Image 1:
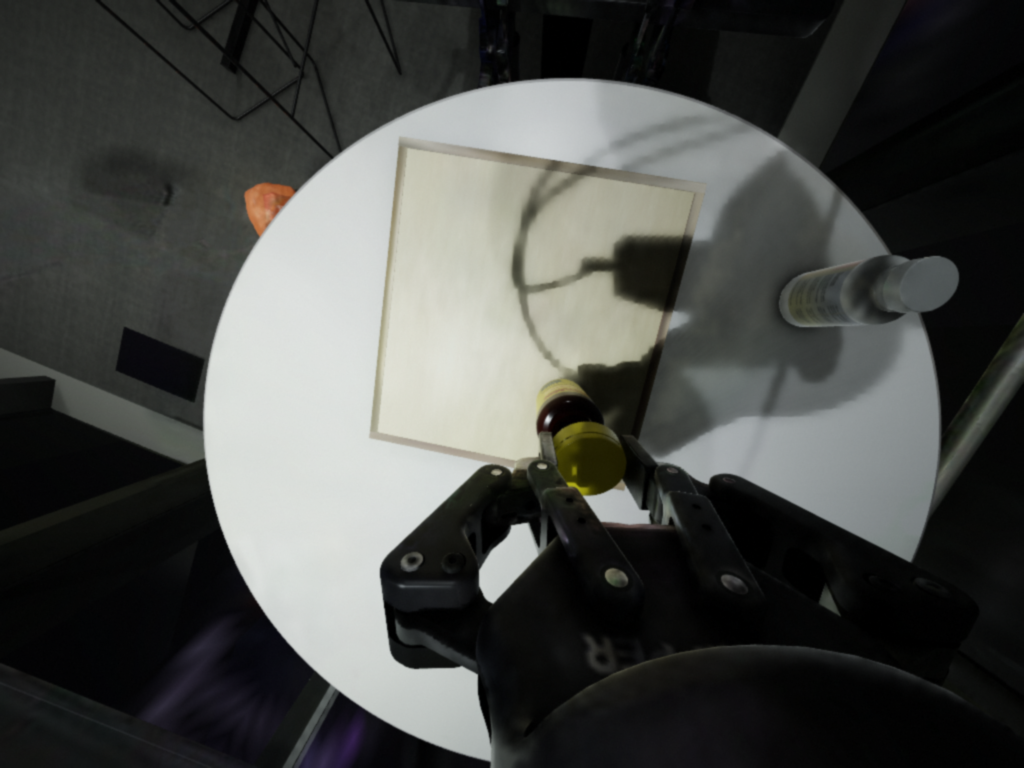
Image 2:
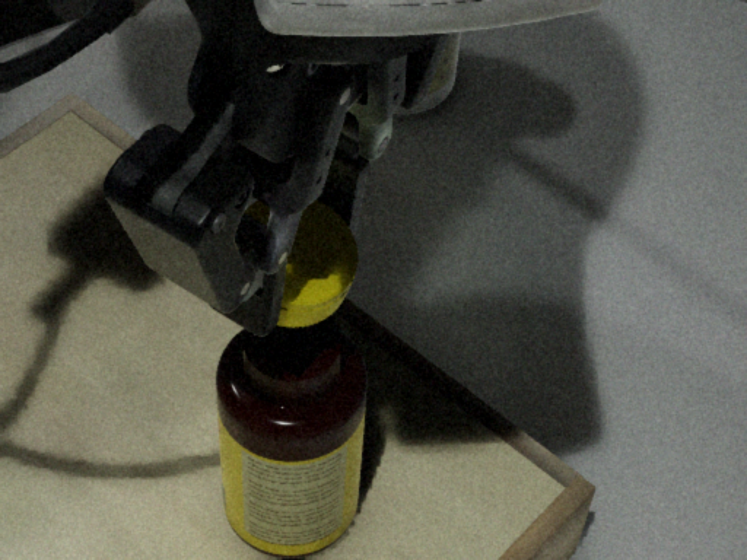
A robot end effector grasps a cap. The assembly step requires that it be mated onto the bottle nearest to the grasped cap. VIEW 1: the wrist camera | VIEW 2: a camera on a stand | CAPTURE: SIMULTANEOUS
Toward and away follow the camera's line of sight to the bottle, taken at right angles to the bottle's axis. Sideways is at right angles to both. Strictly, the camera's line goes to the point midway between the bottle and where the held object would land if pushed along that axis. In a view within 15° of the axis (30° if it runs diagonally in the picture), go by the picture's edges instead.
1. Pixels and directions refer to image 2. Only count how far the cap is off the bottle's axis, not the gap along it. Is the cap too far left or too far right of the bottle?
left
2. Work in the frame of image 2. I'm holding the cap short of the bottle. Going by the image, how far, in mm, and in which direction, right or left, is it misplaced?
2.3 mm, left
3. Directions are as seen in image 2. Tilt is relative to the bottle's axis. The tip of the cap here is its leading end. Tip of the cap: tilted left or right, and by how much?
Left by 13°
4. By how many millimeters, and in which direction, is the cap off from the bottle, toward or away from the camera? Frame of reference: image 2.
3.1 mm away from the camera
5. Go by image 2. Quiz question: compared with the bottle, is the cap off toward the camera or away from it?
Away from it
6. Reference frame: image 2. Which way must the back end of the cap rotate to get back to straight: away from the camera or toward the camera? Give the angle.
Away from the camera, 7°
